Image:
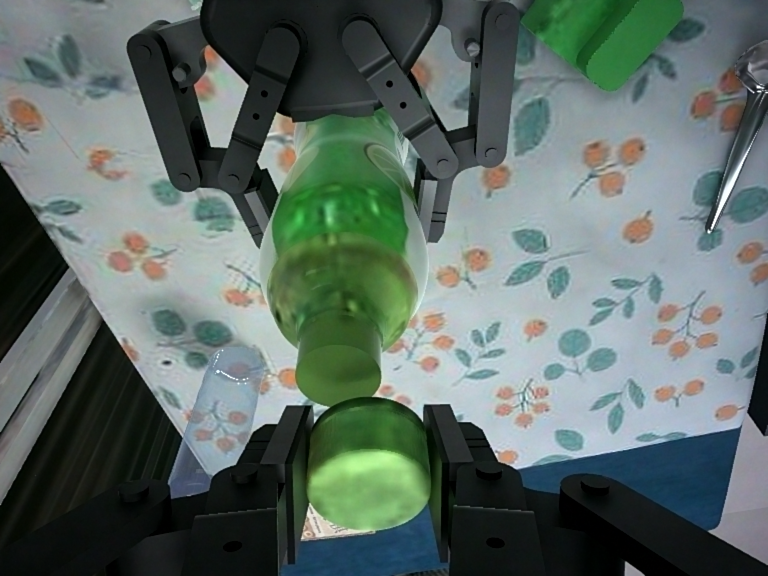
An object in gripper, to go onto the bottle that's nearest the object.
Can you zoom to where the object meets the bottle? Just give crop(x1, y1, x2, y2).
crop(240, 310, 490, 560)
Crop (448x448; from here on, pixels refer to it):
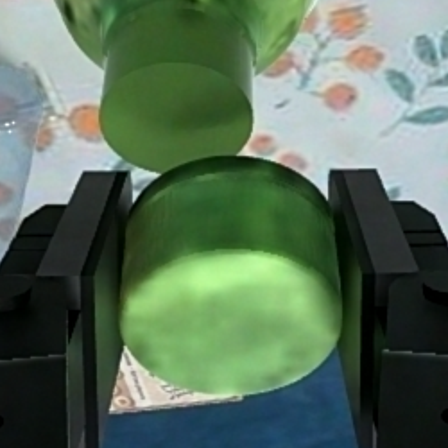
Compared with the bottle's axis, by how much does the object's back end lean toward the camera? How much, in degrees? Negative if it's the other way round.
+4
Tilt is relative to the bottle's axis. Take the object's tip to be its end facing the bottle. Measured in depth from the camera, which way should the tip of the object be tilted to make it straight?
Toward the camera
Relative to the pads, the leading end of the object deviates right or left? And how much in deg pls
0 degrees
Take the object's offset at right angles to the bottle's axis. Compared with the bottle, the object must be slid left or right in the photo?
Left
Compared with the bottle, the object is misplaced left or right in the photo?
Right
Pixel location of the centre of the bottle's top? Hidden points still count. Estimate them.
(176, 121)
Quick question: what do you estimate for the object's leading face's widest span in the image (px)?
209
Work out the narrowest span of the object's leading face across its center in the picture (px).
149
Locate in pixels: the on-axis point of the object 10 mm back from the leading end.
(231, 287)
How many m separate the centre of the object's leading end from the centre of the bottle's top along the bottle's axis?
0.0228 m
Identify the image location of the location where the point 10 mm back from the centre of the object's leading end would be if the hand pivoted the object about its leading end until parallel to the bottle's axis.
(230, 290)
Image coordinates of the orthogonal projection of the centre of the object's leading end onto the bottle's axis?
(169, 232)
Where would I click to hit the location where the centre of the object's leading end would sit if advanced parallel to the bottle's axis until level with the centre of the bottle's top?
(231, 121)
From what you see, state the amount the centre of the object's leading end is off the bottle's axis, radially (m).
0.0089
